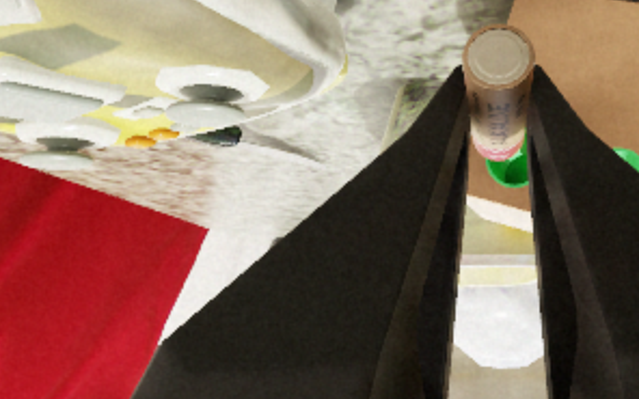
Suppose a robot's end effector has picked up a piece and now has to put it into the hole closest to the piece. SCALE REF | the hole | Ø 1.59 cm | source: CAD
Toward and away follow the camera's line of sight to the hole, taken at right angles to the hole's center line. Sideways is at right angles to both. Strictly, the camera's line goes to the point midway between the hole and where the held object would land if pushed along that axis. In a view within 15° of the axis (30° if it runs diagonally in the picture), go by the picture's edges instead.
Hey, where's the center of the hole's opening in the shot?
(515, 154)
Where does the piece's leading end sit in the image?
(498, 135)
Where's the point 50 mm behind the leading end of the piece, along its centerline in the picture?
(498, 55)
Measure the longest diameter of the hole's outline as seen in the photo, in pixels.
58 px
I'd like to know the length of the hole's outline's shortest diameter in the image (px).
54 px
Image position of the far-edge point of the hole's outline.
(502, 130)
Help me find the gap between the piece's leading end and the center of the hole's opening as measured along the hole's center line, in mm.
10.5 mm
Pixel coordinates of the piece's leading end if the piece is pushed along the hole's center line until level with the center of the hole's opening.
(504, 146)
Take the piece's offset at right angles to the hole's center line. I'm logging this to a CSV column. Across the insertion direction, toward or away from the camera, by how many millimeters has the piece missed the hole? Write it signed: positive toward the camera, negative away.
-3.7
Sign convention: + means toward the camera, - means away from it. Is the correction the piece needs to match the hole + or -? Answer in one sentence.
The correction is +.
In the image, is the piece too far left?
Yes
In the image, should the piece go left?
No
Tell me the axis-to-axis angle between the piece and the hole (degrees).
10 deg
